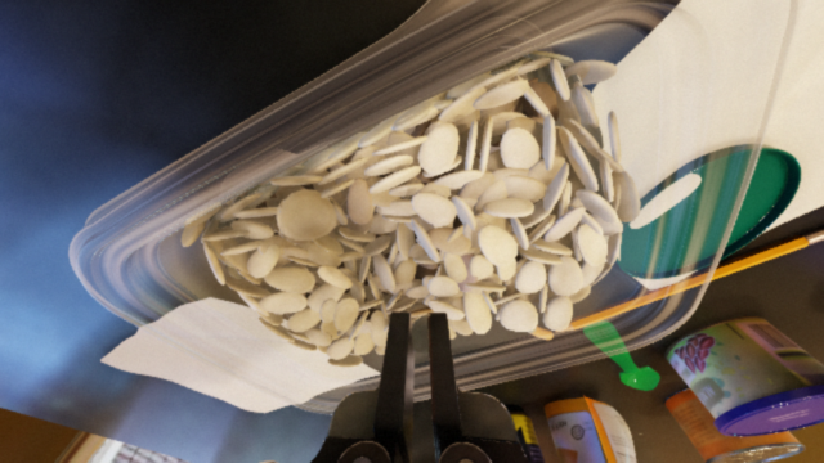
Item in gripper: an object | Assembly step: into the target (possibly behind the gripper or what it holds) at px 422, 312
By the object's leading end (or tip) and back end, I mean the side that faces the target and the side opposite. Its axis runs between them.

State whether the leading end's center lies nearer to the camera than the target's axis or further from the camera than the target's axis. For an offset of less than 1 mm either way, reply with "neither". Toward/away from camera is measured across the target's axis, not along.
Further
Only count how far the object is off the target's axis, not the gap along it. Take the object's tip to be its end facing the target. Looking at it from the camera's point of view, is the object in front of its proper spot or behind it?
behind
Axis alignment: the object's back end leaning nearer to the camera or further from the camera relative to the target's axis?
Nearer
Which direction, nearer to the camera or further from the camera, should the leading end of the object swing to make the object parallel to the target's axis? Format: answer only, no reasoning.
Nearer
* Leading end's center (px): (425, 331)
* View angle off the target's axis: 54.6°
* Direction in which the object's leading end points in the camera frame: [-0.04, -0.51, 0.86]
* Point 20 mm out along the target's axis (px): (427, 371)
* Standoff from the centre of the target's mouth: 0.0019 m
